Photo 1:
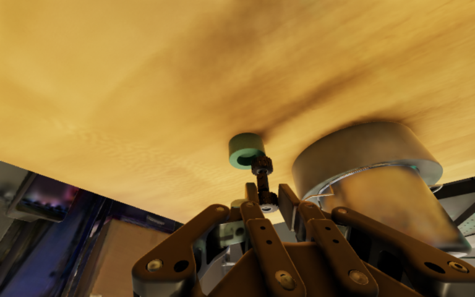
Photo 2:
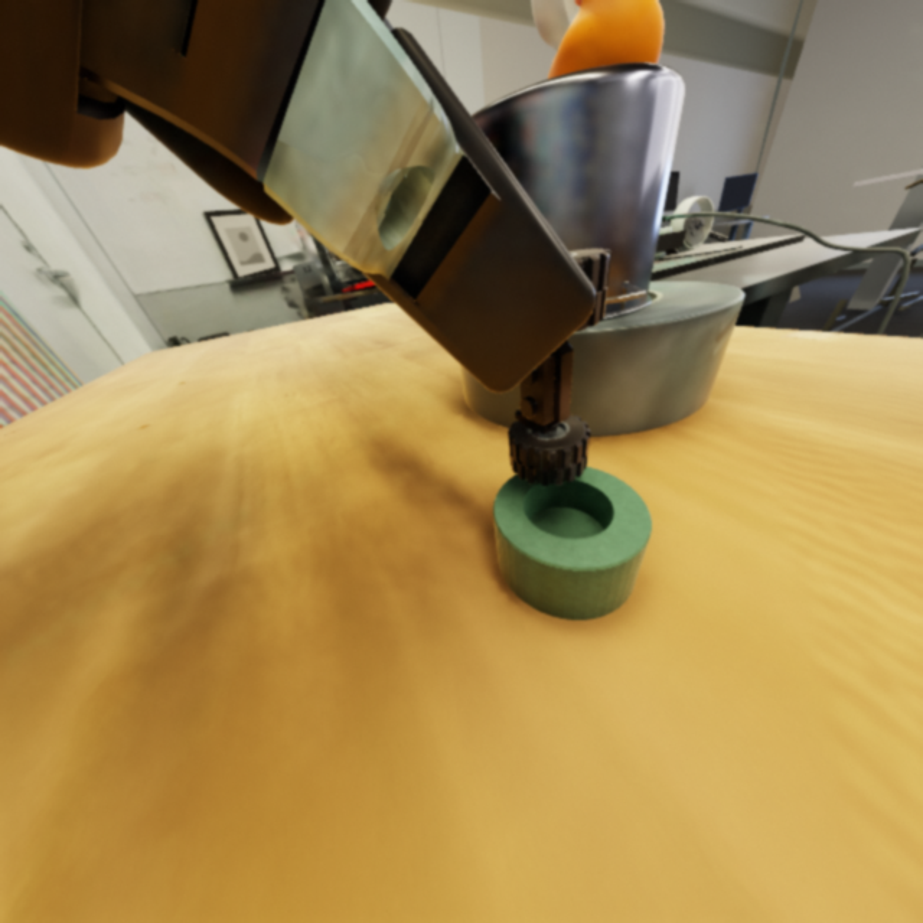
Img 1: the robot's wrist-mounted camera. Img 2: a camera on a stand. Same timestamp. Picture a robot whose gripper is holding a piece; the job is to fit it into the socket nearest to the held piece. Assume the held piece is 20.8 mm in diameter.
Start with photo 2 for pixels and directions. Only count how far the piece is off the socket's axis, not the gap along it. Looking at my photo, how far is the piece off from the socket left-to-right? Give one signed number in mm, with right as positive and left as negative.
-5.5 mm
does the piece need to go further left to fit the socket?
no
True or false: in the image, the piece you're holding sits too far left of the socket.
True
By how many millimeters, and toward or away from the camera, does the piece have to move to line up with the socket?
12.1 mm toward the camera.
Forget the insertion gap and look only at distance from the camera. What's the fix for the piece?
Move it toward the camera.
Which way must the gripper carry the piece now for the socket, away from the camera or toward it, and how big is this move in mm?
Toward the camera, 12.1 mm.
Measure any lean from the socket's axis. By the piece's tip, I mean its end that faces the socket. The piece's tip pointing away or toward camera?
away
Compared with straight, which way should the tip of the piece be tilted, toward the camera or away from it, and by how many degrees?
Toward the camera, 3.2°
